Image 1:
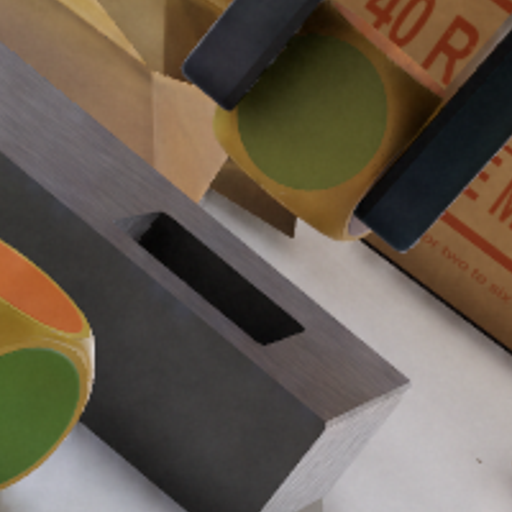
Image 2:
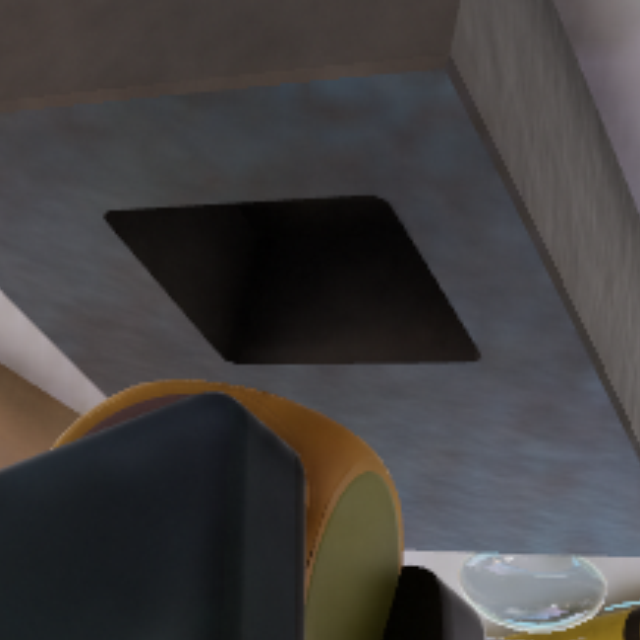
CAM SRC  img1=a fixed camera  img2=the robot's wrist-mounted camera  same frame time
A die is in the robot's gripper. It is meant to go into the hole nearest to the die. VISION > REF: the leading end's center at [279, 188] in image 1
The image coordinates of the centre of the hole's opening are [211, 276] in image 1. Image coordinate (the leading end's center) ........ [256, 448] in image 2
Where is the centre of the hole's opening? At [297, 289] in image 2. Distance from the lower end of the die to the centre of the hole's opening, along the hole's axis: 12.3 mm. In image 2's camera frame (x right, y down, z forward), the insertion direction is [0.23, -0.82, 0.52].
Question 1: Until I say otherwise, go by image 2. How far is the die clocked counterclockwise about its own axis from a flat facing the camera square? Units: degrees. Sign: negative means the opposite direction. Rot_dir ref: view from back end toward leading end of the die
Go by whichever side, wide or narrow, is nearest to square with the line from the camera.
26

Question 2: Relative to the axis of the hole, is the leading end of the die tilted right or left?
Right

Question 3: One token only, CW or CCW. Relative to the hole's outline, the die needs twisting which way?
CCW

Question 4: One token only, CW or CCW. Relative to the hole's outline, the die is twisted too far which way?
CW

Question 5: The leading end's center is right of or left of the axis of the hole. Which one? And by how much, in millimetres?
Left, 0.1 mm

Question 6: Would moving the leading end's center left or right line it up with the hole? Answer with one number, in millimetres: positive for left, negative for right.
-0.1

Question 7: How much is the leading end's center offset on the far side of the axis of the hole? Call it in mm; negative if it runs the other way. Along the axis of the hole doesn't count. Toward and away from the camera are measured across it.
0.1
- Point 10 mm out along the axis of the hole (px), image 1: [266, 204]
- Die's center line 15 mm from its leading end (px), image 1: [368, 82]
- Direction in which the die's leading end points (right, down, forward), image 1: [-0.64, 0.75, 0.15]
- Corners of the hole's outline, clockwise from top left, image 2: [97, 211], [383, 193], [485, 362], [228, 364]
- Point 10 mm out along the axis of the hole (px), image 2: [265, 417]
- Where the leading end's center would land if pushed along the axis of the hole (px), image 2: [296, 289]
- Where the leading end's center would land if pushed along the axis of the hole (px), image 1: [211, 276]

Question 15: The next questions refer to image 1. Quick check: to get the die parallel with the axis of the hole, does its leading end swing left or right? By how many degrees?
Right, 2 degrees
